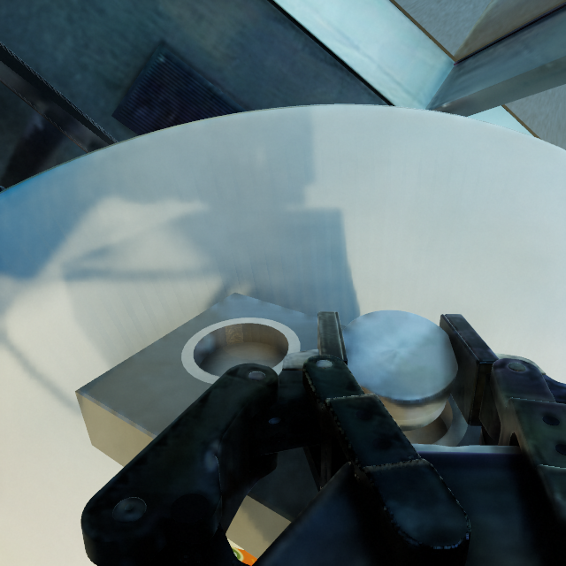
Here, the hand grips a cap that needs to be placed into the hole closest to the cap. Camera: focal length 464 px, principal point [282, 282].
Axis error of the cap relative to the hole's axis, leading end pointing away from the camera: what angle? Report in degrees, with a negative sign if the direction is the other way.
+13
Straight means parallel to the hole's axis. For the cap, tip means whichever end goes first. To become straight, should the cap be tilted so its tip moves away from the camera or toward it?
It should be tilted so its tip moves toward the camera.
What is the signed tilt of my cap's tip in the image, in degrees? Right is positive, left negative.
-3°
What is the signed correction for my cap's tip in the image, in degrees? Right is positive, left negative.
3°
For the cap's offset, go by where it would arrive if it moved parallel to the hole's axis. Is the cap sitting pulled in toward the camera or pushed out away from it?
Pushed out away from the camera, 5.3 mm.
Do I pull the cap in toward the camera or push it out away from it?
Pull it in toward the camera, 5.3 mm.
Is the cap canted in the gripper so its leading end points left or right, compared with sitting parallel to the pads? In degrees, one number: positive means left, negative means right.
-2
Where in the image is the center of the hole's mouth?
[390, 405]
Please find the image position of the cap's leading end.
[391, 383]
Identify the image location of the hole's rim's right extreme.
[452, 413]
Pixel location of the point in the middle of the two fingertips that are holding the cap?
[386, 337]
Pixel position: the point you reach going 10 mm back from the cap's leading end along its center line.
[394, 365]
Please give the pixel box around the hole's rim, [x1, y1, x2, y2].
[331, 369, 452, 450]
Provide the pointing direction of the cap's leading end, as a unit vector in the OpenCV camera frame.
[0.05, 0.77, 0.64]
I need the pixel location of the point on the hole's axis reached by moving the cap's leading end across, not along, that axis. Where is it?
[391, 393]
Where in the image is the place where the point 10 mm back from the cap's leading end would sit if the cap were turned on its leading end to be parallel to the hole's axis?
[392, 360]
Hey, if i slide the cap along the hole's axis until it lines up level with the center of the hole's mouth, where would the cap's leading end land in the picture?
[390, 395]
